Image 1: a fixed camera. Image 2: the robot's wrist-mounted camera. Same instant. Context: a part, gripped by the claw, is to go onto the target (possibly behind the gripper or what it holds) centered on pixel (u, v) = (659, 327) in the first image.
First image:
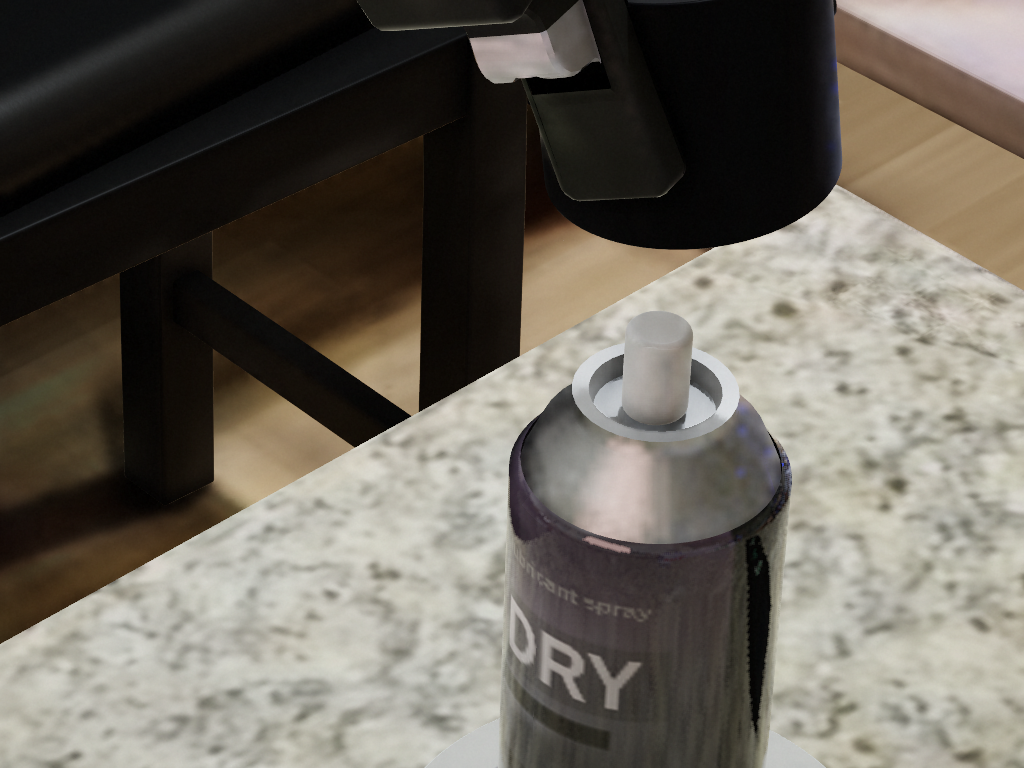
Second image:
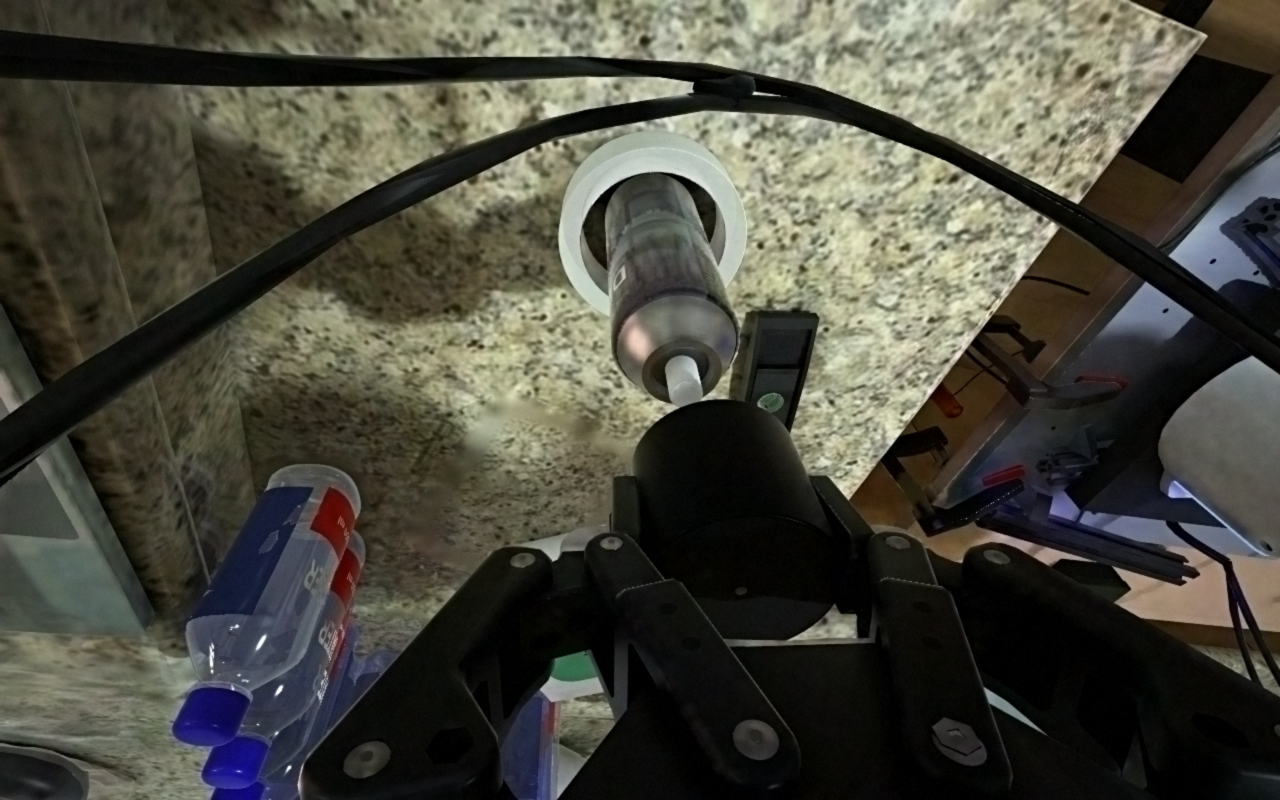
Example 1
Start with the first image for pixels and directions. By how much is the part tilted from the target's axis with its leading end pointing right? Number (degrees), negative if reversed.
7

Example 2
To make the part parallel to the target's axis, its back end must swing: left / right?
right

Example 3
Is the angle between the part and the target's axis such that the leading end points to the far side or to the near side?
near side

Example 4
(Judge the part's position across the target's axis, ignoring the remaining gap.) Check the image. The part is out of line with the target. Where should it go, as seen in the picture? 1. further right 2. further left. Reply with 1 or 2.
2

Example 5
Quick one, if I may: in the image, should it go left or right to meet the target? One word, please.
left

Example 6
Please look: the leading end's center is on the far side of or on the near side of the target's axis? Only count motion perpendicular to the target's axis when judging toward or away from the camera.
far side

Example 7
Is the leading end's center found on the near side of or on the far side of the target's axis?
far side
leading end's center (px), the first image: (693, 168)
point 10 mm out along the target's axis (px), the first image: (662, 281)
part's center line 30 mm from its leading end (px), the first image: (681, 17)
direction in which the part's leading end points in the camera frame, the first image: [0.09, 0.82, 0.57]
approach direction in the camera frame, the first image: [-0.03, 0.80, 0.60]
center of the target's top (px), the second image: (686, 397)
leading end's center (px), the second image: (713, 467)
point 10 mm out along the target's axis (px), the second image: (690, 415)
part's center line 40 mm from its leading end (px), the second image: (736, 567)
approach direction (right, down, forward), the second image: [-0.07, -0.64, 0.77]
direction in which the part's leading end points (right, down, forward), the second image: [-0.04, -0.54, 0.84]
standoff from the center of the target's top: 32.1 mm
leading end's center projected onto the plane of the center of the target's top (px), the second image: (698, 401)
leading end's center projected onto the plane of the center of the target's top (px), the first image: (682, 319)
